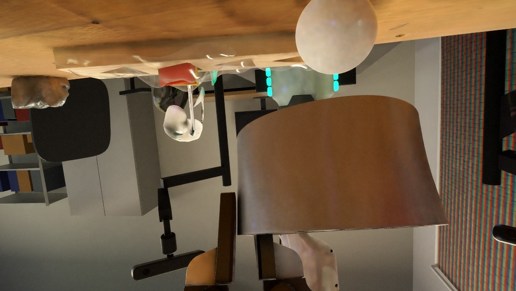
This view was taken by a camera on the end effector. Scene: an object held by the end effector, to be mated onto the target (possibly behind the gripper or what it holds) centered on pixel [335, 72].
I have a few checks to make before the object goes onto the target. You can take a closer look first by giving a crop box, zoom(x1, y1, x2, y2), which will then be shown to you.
zoom(150, 0, 420, 270)
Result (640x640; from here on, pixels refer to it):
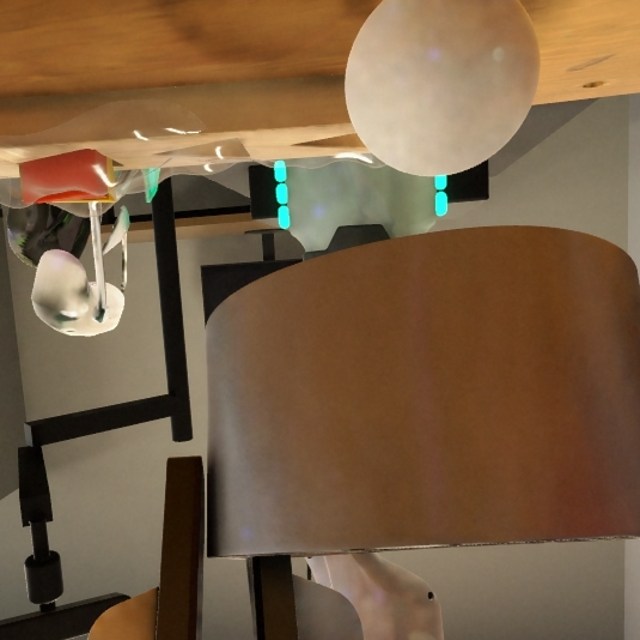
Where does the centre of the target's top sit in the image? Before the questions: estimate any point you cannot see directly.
(440, 172)
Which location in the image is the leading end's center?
(405, 327)
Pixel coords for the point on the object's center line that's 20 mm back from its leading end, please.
(418, 412)
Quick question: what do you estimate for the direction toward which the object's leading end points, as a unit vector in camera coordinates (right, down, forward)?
[-0.06, -0.94, 0.33]
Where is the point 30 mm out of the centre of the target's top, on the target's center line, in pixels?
(444, 309)
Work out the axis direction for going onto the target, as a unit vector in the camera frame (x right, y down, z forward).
[-0.07, -0.99, -0.12]
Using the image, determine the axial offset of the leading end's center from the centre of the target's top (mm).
33.7
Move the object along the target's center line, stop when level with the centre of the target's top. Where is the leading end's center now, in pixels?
(400, 176)
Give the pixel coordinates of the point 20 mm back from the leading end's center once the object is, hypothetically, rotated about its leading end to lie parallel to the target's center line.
(408, 412)
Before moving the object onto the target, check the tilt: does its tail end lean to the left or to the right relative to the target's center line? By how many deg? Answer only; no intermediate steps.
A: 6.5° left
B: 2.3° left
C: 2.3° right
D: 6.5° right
D
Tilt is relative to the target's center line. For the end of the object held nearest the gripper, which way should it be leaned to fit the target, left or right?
left
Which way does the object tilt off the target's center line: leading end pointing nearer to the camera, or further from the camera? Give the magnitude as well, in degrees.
25.7° further
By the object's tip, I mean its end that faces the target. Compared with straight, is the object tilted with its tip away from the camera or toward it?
It's tilted with its tip away from the camera.
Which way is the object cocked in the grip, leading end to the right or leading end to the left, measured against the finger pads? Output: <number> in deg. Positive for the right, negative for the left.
-0.4
